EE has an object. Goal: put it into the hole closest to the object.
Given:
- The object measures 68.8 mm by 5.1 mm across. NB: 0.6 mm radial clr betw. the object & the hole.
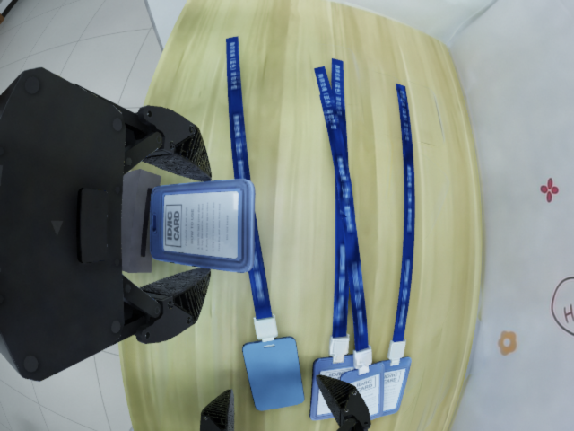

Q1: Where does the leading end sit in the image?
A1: (151, 222)
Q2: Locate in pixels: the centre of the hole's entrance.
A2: (145, 222)
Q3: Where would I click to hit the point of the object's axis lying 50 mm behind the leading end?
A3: (189, 224)
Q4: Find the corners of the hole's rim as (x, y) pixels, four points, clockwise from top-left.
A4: (148, 187), (152, 188), (145, 257), (140, 256)
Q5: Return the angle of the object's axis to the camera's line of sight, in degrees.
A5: 40 deg
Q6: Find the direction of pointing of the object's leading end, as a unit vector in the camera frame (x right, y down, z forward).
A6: [-0.94, -0.01, 0.33]
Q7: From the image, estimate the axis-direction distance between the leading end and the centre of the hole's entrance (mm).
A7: 15.7 mm
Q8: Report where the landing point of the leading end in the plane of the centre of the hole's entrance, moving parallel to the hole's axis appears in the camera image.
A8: (142, 222)
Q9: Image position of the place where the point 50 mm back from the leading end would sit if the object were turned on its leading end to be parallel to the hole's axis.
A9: (186, 224)
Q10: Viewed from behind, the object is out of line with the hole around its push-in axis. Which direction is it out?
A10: Counterclockwise
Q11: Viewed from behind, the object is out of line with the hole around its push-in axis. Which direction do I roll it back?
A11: Clockwise
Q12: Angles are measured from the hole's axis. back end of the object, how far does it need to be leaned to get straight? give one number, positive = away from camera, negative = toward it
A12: -4°
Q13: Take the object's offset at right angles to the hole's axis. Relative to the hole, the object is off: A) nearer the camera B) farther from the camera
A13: A
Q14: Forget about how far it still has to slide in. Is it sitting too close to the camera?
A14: Yes
